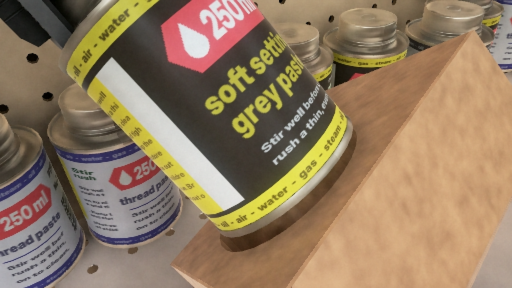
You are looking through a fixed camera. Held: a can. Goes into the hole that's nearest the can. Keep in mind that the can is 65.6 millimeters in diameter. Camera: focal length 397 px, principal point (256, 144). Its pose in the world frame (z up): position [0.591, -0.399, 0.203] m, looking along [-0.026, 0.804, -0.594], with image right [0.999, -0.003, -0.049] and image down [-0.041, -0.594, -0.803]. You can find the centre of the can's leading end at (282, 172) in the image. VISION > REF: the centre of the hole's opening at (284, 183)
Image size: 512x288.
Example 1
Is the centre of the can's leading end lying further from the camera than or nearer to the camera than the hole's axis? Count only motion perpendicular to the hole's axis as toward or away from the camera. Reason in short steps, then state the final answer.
Leading end at (282, 172), hole at (284, 183)
Gap along the axis ≈ 5.3 mm
Pushed straight in, it lands at (291, 182)
Its miss has a component of 4.0 px nearer to the camera
Scale that way ≈ 0.86 px/mm
Offset = 4.0 / 0.86 = 4.7 mm
Answer: nearer
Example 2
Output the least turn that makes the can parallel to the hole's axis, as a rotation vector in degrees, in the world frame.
[0, 0, 0]
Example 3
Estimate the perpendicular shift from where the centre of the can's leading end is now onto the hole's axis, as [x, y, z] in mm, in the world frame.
[-2.5, 3.2, -3.2]
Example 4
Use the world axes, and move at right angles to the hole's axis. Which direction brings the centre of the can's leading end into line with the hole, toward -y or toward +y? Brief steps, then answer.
Move to the right ≈ -2.2 mm, along [0.77, 0.40, 0.50]
Move further from the camera ≈ 4.7 mm, along [-0.17, 0.88, -0.44]
y: -2.2 × 0.4 + 4.7 × 0.88 = 3.3 mm
Answer: +y
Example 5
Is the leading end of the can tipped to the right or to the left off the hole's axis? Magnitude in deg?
left, 1°
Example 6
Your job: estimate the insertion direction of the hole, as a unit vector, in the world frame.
[0.62, -0.26, -0.74]
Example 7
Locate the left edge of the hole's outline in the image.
(220, 241)
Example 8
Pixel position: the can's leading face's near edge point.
(305, 197)
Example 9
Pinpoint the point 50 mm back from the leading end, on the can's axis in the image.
(194, 73)
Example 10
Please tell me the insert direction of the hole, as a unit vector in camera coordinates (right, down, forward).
[0.65, 0.72, 0.22]
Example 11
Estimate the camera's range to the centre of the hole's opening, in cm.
16.1 cm
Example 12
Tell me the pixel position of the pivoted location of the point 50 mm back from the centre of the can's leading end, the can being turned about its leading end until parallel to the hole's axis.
(193, 74)
